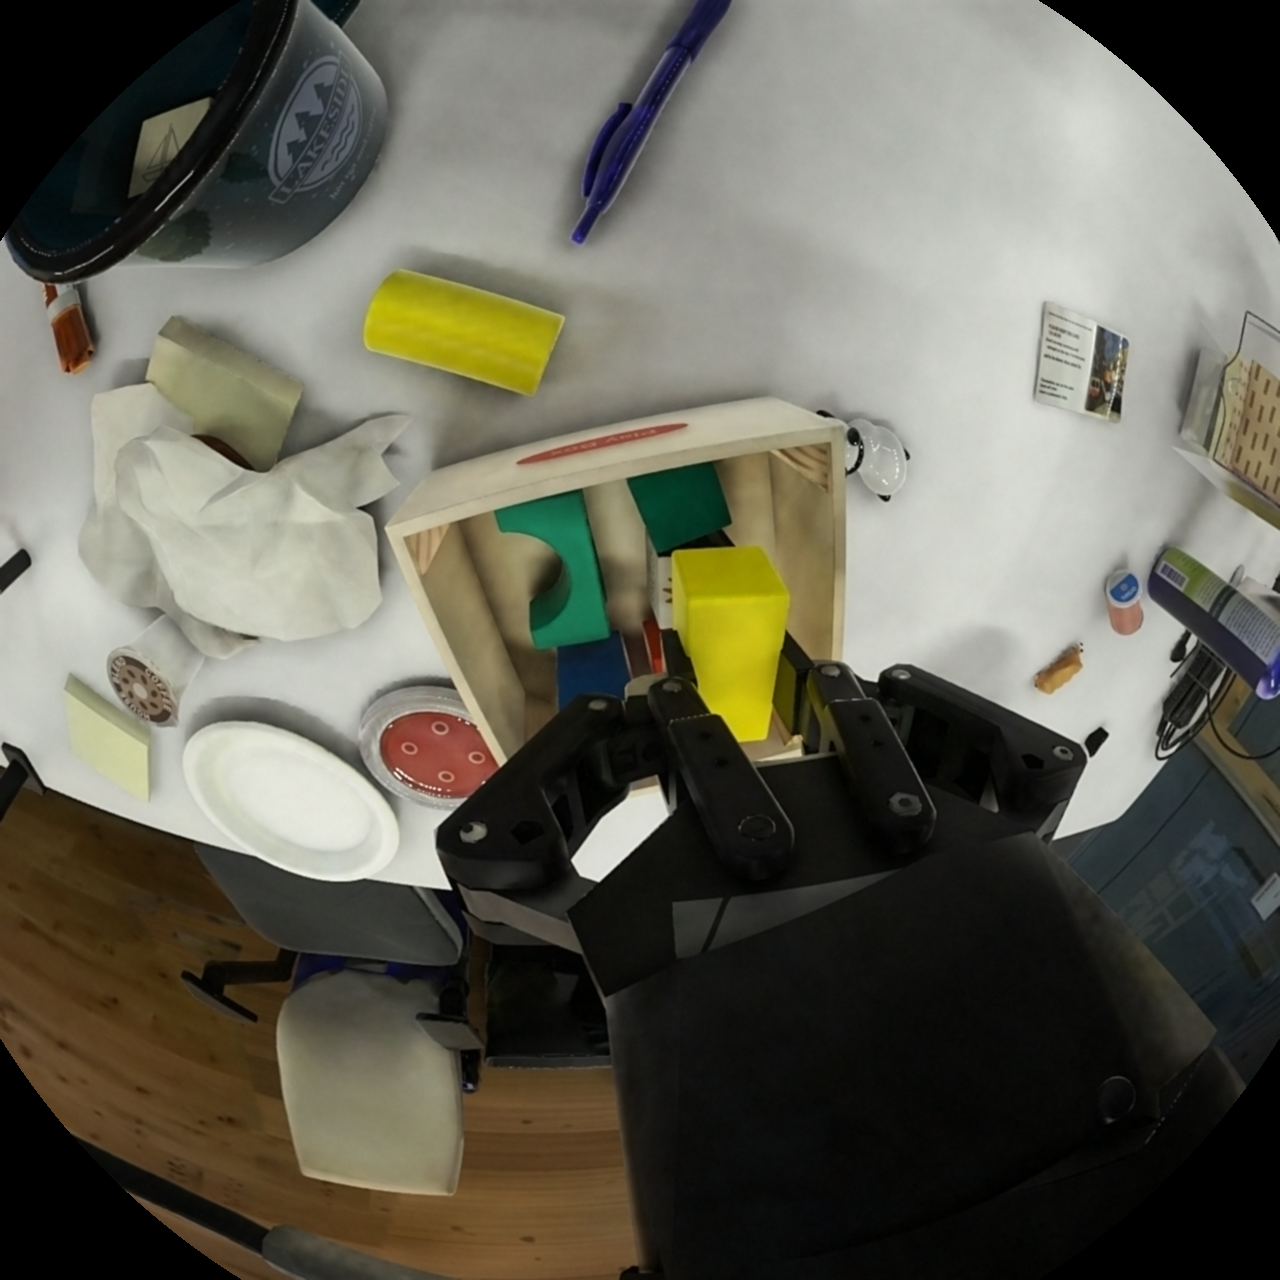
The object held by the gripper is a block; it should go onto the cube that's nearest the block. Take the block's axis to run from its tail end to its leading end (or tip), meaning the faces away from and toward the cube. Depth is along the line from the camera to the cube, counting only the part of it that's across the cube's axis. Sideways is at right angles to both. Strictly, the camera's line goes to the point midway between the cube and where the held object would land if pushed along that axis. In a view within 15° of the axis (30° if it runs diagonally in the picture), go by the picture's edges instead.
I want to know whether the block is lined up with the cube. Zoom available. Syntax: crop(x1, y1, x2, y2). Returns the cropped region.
crop(610, 500, 860, 750)
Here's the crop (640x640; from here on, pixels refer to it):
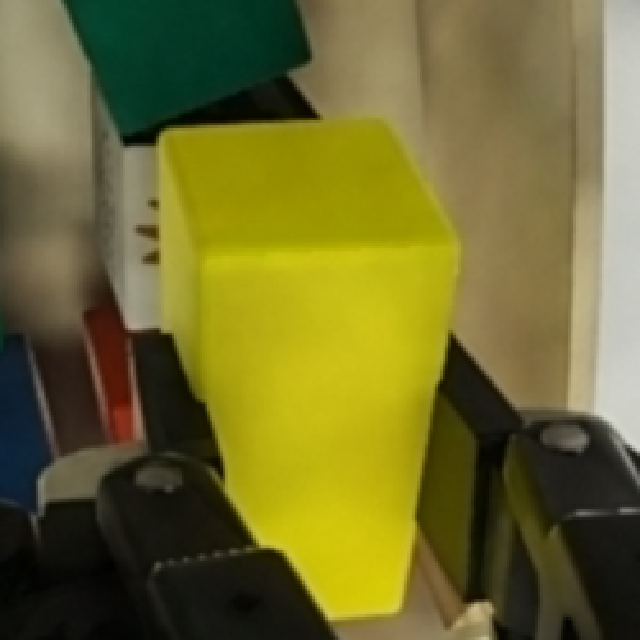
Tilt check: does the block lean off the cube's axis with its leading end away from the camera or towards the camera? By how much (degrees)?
towards, 2 deg
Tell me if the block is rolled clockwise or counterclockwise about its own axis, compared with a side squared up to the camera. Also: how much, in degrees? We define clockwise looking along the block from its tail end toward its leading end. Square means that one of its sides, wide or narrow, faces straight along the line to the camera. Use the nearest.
clockwise, 15 deg
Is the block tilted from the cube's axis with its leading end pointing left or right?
right
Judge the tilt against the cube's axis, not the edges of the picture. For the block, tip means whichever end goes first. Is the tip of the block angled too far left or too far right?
Too far right
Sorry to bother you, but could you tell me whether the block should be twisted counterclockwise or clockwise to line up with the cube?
Clockwise
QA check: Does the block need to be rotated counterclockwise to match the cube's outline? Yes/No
No
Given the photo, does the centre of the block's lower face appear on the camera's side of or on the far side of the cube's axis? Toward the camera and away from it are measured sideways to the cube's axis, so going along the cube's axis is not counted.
far side
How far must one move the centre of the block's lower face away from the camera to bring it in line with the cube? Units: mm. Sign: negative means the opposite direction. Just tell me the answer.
-4
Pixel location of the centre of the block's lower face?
x=268, y=316
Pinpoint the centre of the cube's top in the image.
x=228, y=234
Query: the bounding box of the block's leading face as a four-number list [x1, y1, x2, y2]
[157, 115, 390, 485]
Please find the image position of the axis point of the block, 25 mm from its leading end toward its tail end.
x=302, y=440
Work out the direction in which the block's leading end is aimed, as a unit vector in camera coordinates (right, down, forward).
[-0.06, -0.62, 0.78]
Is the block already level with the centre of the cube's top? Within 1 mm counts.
no
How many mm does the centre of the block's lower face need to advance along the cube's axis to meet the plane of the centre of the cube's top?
17 mm
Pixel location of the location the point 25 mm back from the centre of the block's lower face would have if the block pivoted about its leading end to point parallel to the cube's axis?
x=320, y=428
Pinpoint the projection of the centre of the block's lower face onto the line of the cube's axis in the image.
x=257, y=295
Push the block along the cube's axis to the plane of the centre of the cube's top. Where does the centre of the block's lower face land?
x=238, y=255
